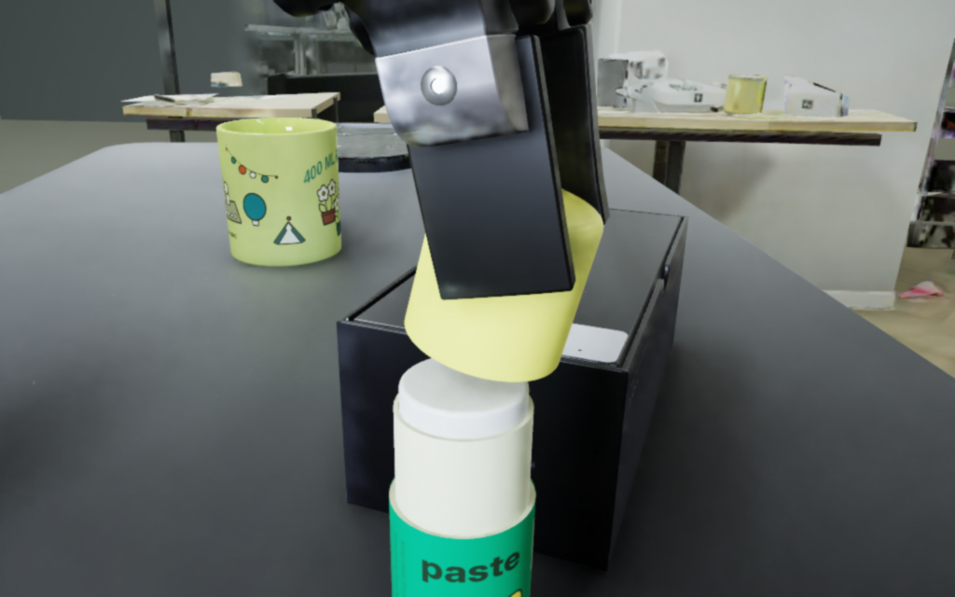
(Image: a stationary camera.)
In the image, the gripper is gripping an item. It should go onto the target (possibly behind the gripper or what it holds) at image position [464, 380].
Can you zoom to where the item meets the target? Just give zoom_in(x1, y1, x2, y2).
zoom_in(360, 220, 660, 520)
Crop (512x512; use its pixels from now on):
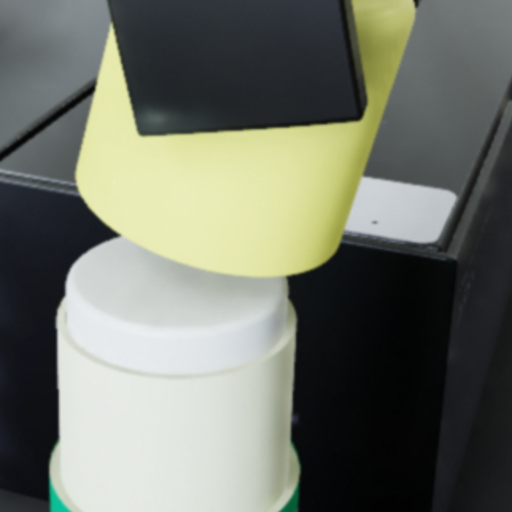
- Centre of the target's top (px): [177, 274]
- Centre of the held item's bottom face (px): [209, 200]
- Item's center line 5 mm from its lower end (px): [220, 162]
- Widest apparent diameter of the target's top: 225 px
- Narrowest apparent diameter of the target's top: 105 px
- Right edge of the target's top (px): [289, 276]
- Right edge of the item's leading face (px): [339, 230]
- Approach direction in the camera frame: [-0.02, 0.93, 0.36]
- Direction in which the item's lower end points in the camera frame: [-0.24, 0.88, 0.41]
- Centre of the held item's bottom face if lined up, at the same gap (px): [178, 217]
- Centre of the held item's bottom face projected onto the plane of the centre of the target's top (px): [207, 256]

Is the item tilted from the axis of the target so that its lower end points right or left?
Left

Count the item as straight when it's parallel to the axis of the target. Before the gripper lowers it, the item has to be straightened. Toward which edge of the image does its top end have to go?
Left

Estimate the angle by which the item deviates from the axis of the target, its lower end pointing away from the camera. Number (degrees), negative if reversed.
4

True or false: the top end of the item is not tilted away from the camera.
True

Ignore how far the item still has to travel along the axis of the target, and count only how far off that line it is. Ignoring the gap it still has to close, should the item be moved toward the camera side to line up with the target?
Yes

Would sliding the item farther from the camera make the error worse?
Yes
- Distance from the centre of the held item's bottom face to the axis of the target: 0.0058 m
